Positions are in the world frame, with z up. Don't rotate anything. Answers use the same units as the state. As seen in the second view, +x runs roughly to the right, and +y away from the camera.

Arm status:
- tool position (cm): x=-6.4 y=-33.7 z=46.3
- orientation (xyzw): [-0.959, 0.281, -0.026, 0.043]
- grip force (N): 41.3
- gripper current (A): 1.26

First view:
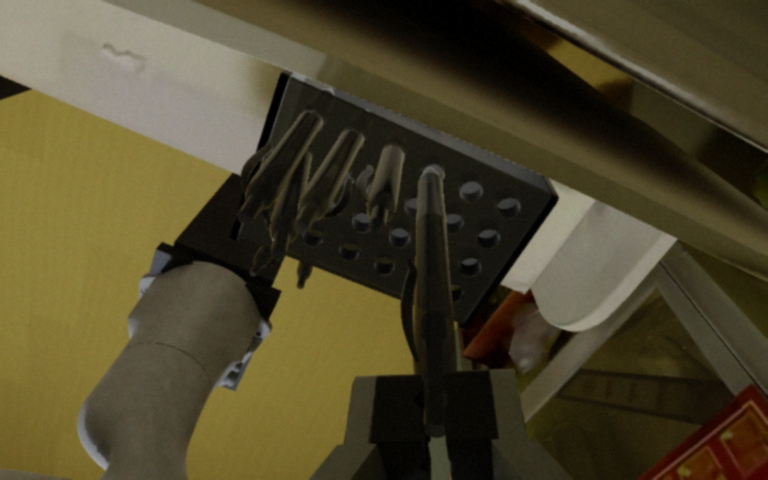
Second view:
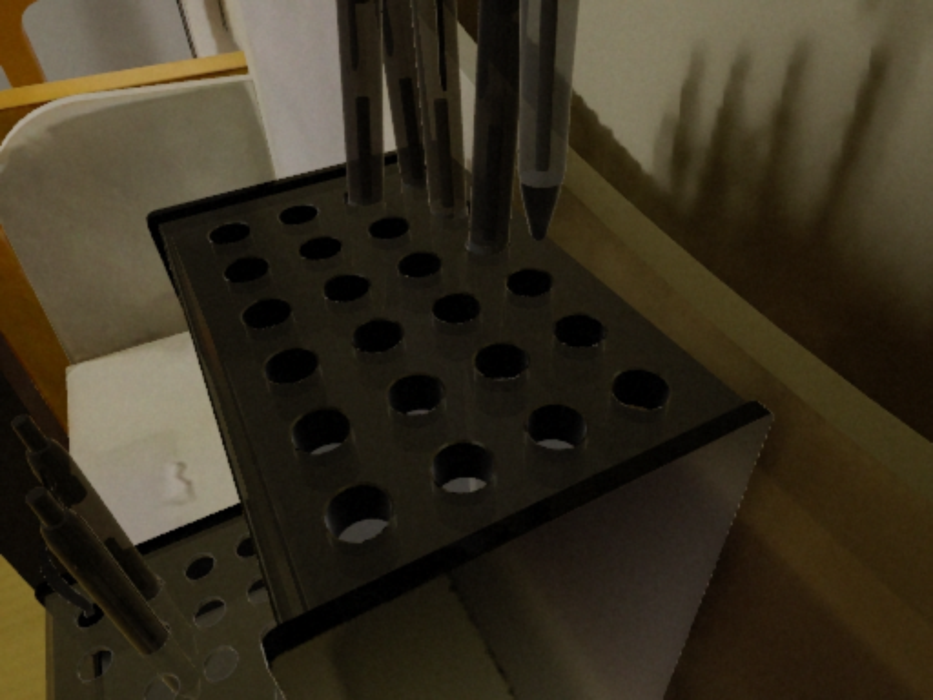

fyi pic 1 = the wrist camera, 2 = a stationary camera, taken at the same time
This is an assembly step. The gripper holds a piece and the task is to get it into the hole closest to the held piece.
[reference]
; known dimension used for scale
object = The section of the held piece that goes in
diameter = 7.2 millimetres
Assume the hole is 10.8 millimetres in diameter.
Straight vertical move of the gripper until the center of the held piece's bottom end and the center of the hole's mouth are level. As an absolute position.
x=-6.4 y=-33.7 z=45.5
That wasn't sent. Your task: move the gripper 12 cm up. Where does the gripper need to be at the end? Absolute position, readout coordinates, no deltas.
x=-6.4 y=-33.7 z=58.3
